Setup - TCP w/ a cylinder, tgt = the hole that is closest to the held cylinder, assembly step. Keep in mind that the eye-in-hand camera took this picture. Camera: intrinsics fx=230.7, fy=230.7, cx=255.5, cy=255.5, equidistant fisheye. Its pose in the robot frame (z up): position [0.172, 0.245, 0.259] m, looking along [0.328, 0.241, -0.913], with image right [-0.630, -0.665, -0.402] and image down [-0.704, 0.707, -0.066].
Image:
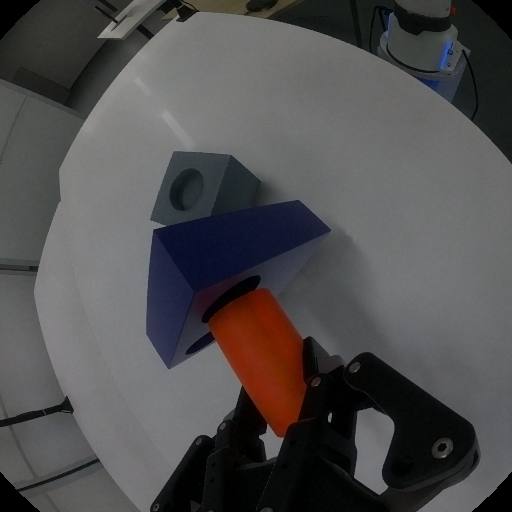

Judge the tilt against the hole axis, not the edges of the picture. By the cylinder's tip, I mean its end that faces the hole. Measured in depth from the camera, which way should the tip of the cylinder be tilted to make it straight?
Toward the camera
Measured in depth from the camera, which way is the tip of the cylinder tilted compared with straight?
Away from the camera
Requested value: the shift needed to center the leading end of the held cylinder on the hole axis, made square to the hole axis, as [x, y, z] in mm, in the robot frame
[0.0, -1.4, 3.3]
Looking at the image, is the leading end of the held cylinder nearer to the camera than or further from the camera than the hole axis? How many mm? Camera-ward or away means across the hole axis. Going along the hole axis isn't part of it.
Can't tell exactly from this view: probably between 1 mm nearer and 10 mm further. I'd look again from closer, or from another side.
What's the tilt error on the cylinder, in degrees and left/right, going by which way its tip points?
7° right
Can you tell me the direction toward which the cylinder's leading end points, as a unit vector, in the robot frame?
[0.99, -0.09, -0.10]
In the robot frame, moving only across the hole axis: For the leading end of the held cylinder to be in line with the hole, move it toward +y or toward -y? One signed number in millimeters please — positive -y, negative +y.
1
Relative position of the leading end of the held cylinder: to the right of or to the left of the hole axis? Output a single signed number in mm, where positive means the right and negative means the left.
0
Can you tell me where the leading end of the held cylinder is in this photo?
(239, 308)
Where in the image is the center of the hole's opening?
(232, 300)
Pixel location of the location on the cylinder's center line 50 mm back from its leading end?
(282, 376)
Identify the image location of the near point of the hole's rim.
(225, 291)
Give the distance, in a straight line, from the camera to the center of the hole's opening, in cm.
14.5 cm
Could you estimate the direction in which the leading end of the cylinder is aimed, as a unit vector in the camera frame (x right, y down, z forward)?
[-0.52, -0.76, 0.40]
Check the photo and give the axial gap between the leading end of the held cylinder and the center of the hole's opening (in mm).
6 mm
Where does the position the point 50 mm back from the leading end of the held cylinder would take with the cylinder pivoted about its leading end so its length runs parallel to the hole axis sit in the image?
(290, 369)
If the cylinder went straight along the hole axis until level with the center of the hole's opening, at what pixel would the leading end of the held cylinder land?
(233, 301)
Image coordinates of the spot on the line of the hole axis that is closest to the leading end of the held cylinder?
(238, 308)
